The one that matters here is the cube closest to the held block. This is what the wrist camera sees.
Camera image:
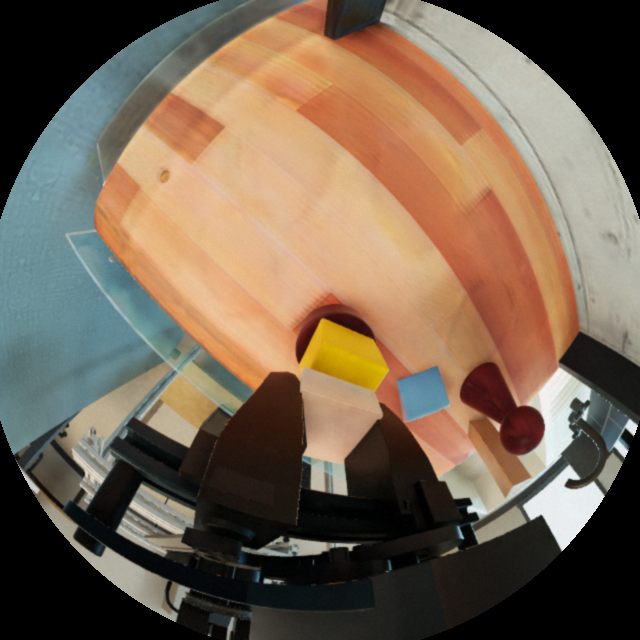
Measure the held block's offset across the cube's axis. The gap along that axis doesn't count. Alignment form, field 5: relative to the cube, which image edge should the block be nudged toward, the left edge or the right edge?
Right edge
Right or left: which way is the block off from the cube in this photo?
It's off to the left.
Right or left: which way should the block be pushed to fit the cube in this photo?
It should be pushed to the right.
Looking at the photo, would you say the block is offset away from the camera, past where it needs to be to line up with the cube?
Yes
